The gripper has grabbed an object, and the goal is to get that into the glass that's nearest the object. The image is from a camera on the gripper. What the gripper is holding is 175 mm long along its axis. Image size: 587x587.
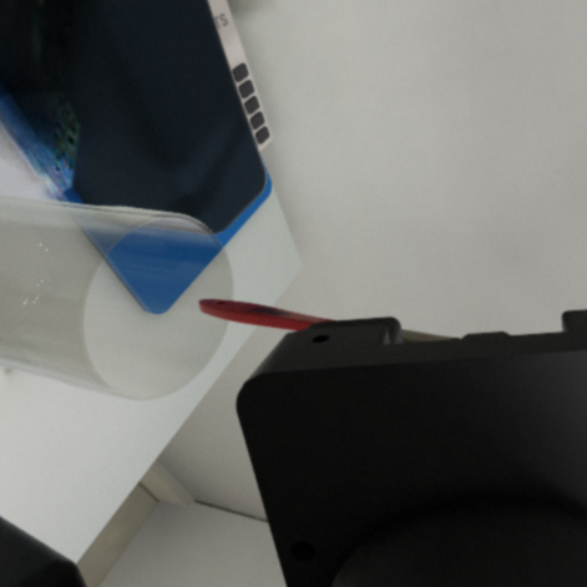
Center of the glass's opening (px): x=169, y=307
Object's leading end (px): x=201, y=304
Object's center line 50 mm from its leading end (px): x=277, y=318
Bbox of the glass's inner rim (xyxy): [85, 218, 231, 396]
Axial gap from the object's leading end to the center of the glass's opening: 4.7 mm
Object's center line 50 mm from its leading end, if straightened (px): x=296, y=322
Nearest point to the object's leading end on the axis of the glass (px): x=178, y=309
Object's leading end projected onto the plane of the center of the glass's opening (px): x=192, y=303
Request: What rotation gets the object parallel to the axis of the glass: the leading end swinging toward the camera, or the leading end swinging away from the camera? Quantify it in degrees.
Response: Toward, 14.4°
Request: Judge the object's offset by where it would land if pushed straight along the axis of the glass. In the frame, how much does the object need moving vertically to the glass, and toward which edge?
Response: 3.8 mm, toward the bottom edge
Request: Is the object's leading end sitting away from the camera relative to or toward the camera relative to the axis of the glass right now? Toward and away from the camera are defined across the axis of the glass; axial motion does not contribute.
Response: Away
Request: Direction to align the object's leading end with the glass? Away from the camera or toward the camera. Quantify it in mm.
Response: Toward, 12.6 mm
